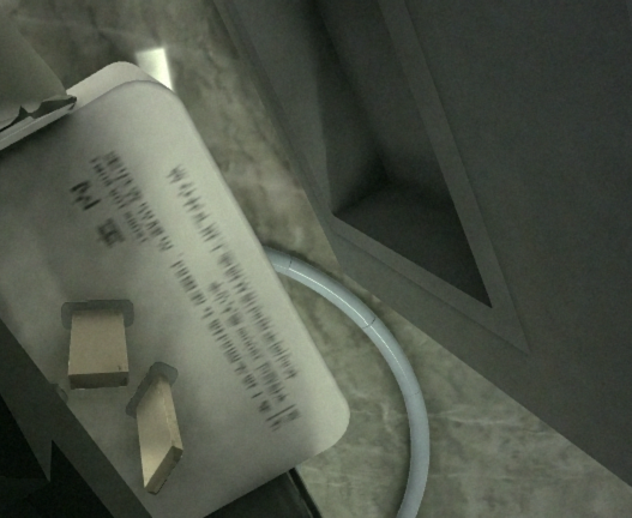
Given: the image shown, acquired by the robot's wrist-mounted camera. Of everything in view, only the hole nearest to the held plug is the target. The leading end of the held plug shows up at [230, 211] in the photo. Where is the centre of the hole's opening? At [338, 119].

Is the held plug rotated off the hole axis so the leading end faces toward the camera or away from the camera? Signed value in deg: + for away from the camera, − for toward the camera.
-4

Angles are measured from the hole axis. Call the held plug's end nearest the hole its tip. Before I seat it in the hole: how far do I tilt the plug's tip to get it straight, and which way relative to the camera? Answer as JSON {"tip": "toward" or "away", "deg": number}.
{"tip": "away", "deg": 4}

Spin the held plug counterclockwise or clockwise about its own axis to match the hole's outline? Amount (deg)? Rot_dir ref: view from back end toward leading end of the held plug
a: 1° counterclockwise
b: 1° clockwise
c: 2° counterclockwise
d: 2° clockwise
d

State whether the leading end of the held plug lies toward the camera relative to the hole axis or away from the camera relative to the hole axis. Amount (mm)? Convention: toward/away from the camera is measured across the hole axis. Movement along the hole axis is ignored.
Toward, 7.3 mm

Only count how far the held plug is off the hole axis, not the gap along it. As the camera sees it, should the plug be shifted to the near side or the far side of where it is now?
the far side

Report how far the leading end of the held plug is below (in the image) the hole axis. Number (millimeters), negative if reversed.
4.0

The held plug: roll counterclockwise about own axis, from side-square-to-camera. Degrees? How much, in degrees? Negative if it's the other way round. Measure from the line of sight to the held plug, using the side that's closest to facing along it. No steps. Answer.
-19
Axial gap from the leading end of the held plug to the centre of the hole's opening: 26.8 mm
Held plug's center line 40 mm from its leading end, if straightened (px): [30, 332]
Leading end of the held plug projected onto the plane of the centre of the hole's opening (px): [362, 131]
